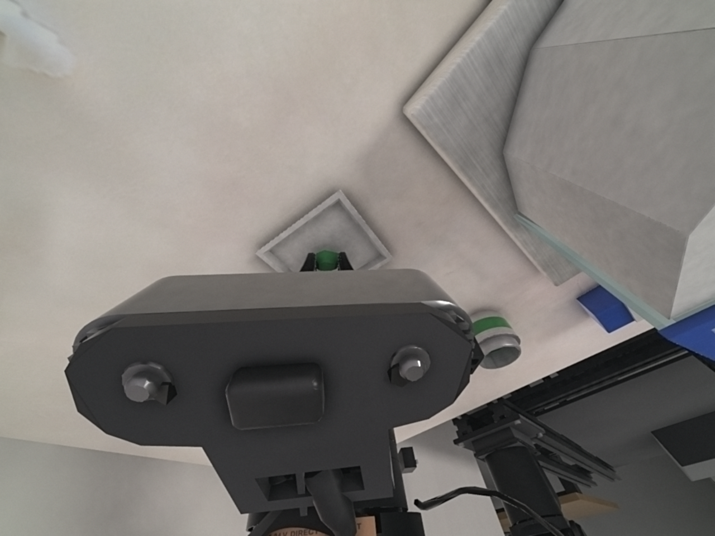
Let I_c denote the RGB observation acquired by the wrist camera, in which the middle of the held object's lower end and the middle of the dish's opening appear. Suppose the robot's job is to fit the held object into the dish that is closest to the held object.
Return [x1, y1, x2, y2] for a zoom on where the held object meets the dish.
[150, 180, 380, 410]
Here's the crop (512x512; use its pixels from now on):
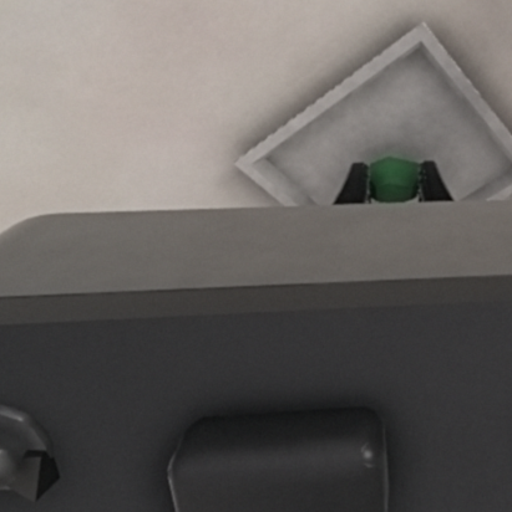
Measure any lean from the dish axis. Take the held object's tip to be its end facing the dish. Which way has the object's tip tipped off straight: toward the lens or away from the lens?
Toward the lens, by 5°.
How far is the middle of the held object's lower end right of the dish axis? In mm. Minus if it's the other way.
0.0
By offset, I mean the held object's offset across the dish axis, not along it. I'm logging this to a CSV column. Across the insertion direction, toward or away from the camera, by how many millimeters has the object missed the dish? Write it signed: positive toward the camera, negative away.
3.1
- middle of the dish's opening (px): x=393, y=170
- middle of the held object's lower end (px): x=393, y=170
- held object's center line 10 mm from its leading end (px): x=393, y=188
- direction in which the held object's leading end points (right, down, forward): [-0.09, -0.67, 0.74]
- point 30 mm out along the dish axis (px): x=393, y=222
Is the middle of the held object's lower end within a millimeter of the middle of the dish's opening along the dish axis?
no
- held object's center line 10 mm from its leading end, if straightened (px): x=393, y=186
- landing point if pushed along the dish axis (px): x=393, y=163
